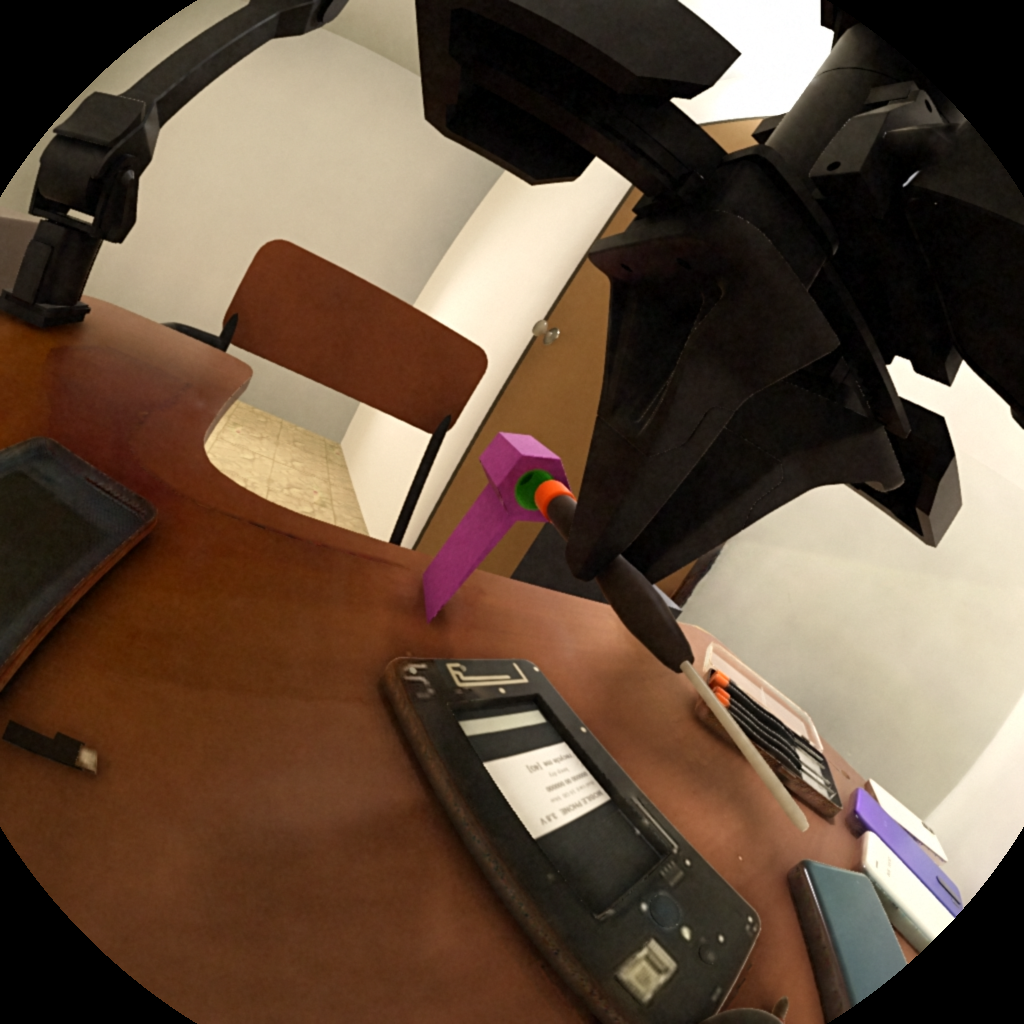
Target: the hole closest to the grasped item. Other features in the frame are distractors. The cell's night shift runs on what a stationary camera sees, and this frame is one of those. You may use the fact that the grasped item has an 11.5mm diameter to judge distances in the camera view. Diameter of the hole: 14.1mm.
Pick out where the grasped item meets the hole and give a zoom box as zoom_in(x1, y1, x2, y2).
zoom_in(500, 430, 600, 530)
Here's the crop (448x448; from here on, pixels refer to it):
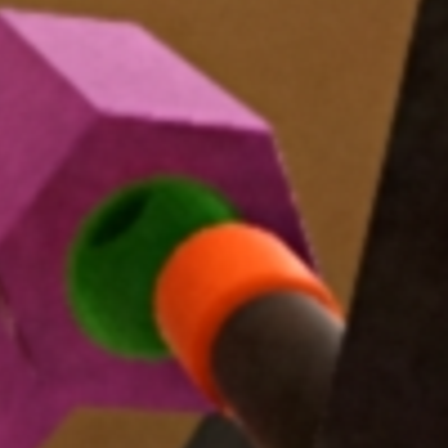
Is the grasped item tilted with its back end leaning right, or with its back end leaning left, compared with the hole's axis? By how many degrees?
1° left
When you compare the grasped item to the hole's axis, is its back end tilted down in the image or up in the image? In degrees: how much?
1° down
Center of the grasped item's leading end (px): (222, 290)
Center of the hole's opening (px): (160, 269)
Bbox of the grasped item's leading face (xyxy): [149, 219, 292, 359]
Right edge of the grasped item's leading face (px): (293, 285)
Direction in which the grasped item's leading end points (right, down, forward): [-0.22, -0.40, 0.89]
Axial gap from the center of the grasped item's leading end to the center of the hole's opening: 7 mm
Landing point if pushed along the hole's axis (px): (195, 261)
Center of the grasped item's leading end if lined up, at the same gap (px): (186, 298)
